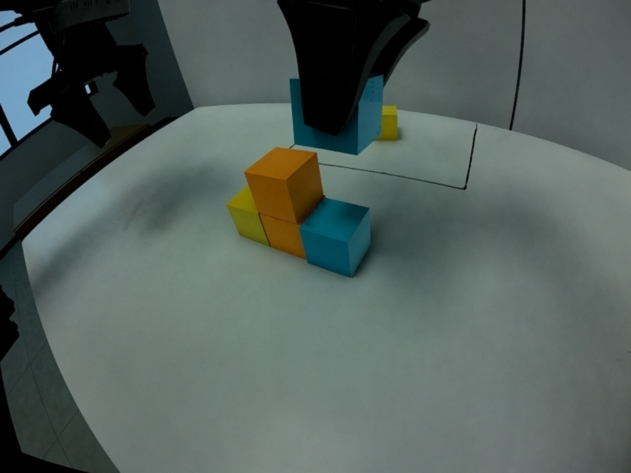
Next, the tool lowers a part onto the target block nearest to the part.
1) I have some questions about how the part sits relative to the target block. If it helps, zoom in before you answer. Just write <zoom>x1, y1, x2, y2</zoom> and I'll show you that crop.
<zoom>260, 50, 470, 260</zoom>
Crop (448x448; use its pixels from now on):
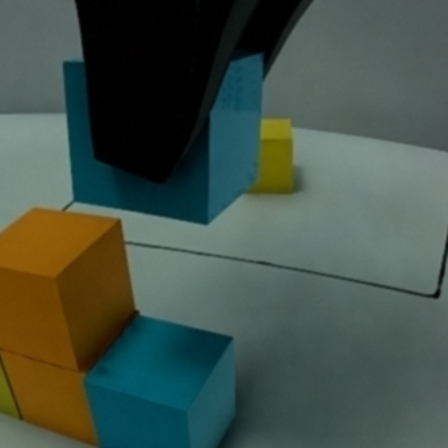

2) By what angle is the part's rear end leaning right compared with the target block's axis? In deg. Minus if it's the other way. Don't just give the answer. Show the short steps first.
Leading end at (169, 189)
10 mm back along its center line: (169, 156)
If it were straight, that would be at (166, 157)
The difference has a component of 3.7 px right
At about 3.58 px/mm, that's 3.7 / 3.58 = 1.0 mm
Its rear end leans asin(1.0 / 10) = 6° that way, so its leading end points left
So: 6

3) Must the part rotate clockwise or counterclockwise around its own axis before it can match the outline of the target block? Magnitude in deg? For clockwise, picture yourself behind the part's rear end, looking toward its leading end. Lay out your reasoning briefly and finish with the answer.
Across its leading end, its midline runs from (109, 180) to (235, 201)
Matched to the target block, that would run from (110, 180) to (235, 201)
So it's rolled about 1° counterclockwise
So: 1° clockwise

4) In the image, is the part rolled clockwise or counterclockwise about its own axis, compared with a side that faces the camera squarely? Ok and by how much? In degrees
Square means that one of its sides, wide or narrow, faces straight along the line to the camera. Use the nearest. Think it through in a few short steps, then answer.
Across its leading end, its midline runs from (109, 180) to (235, 201)
Square to the camera, that would run from (100, 190) to (239, 190)
So it's rolled about 26° clockwise
So: 26° clockwise

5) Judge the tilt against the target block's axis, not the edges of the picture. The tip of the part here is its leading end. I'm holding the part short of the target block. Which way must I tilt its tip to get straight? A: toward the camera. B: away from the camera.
B

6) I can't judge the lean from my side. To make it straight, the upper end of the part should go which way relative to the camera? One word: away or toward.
toward

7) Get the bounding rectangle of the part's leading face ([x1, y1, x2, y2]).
[72, 162, 258, 226]

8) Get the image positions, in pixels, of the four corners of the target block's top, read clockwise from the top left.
(136, 313), (234, 336), (186, 411), (81, 380)

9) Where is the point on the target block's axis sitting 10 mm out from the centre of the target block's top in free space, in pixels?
(156, 335)

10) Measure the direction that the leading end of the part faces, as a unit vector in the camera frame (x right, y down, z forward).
[0.04, 0.77, 0.63]

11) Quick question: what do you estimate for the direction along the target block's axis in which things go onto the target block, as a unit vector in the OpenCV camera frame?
[0.15, 0.71, 0.68]

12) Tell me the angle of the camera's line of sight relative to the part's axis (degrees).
70

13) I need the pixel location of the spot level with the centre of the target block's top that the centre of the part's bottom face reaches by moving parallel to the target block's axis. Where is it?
(187, 356)
